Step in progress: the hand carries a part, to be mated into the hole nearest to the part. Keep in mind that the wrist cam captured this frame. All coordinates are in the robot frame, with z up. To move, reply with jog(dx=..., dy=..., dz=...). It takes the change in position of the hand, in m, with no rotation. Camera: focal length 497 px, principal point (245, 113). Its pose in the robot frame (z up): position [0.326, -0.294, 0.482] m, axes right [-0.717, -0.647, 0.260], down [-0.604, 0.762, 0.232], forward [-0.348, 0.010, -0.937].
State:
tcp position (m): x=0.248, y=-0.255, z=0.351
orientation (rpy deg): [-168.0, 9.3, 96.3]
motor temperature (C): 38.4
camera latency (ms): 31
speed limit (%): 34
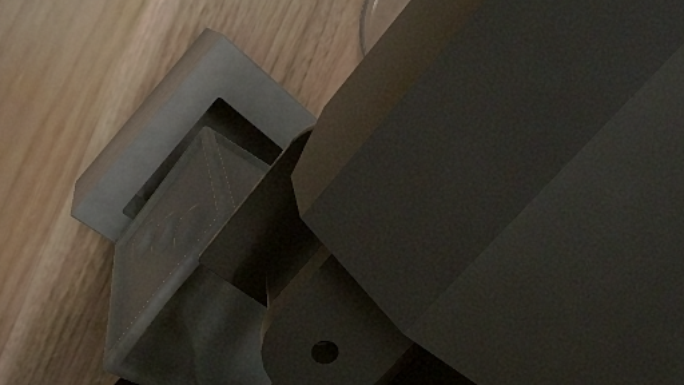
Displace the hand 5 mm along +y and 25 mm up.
jog(dx=0.000, dy=0.005, dz=0.025)
